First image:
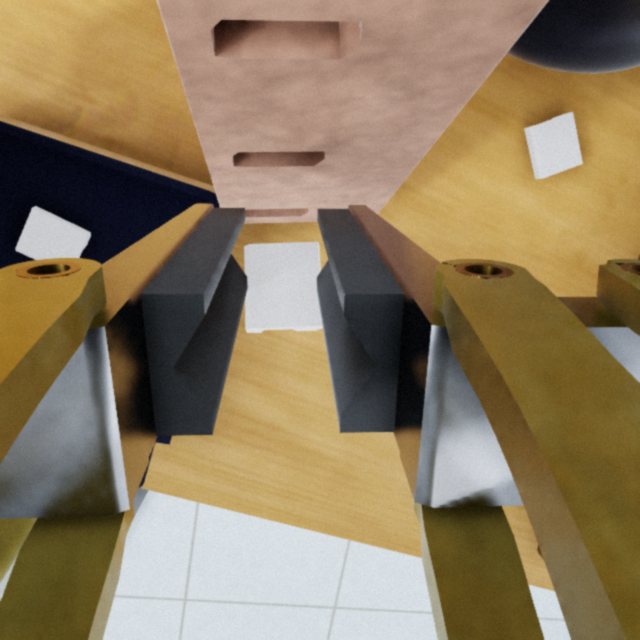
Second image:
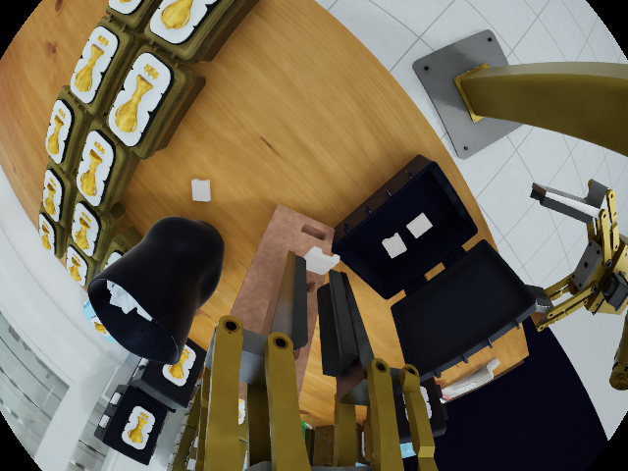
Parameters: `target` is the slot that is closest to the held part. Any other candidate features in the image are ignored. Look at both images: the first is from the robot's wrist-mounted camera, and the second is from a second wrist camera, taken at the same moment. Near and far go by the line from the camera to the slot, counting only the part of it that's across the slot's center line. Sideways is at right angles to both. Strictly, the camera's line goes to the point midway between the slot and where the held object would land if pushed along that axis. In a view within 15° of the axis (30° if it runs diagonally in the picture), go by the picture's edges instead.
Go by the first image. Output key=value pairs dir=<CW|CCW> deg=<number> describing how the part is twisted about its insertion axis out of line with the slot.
dir=CCW deg=4
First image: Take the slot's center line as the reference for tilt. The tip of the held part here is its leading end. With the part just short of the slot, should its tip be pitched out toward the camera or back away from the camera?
Out toward the camera
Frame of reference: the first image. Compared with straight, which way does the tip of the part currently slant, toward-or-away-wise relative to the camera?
Away from the camera
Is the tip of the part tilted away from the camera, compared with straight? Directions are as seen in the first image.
Yes
